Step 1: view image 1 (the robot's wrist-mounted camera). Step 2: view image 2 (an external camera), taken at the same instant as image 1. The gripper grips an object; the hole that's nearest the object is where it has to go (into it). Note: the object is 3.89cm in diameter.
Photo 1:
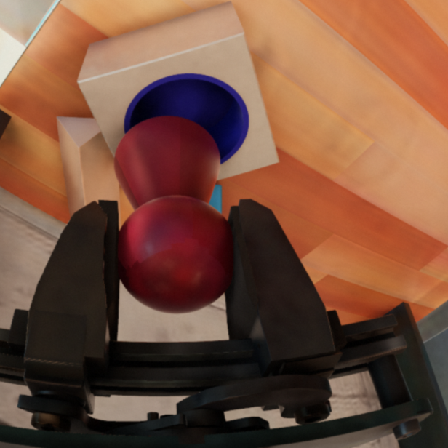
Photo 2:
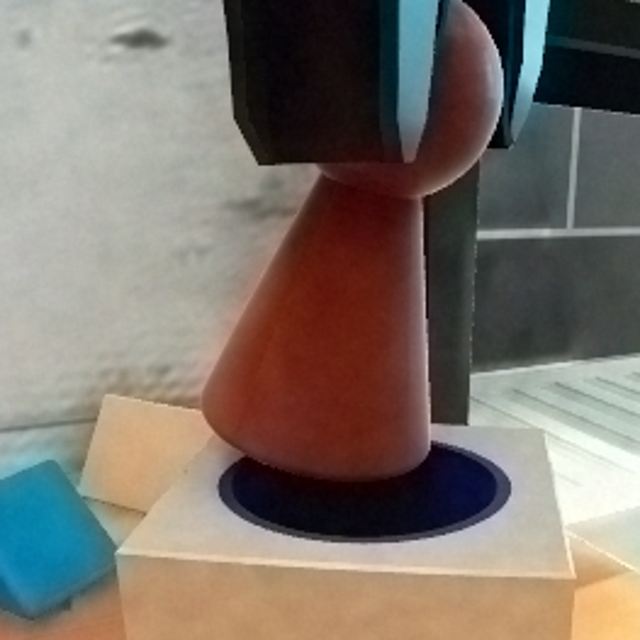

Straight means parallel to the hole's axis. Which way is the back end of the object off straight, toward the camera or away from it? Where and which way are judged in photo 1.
Toward the camera, by 14°.
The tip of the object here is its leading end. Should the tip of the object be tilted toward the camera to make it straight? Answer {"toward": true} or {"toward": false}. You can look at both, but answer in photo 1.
{"toward": true}
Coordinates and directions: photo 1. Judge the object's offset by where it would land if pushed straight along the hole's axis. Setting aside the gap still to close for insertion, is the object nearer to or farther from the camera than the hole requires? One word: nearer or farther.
farther
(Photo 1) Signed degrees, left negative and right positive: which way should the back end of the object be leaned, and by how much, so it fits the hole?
-2°
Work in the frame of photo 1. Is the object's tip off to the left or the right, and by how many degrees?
The left, 2°
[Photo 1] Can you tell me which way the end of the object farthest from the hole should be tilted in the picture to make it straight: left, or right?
Left
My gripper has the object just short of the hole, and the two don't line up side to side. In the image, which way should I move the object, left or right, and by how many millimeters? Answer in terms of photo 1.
Right, 8 mm
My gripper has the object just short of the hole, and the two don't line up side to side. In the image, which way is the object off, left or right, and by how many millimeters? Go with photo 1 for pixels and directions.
Left, 8 mm
